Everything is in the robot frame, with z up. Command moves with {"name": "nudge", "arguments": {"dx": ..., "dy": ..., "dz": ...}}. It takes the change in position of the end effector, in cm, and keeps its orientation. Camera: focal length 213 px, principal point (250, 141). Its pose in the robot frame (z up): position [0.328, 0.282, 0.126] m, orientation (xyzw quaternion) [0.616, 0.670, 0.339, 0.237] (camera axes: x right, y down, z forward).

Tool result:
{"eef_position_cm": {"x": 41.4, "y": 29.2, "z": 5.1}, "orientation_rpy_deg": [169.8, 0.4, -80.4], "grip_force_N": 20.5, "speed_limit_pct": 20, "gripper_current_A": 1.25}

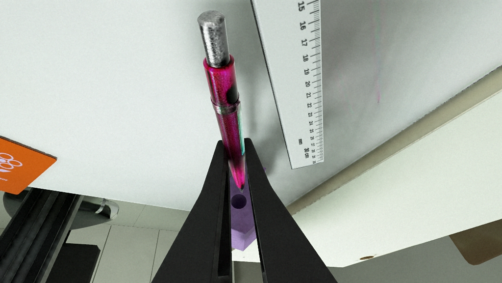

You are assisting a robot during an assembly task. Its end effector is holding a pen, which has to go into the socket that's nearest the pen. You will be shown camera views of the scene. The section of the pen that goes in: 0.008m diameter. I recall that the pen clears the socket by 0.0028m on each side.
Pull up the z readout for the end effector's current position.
5.1 cm
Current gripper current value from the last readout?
1.25 A
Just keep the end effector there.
{"name": "nudge", "arguments": {"dx": 0.0, "dy": 0.0, "dz": 0.0}}
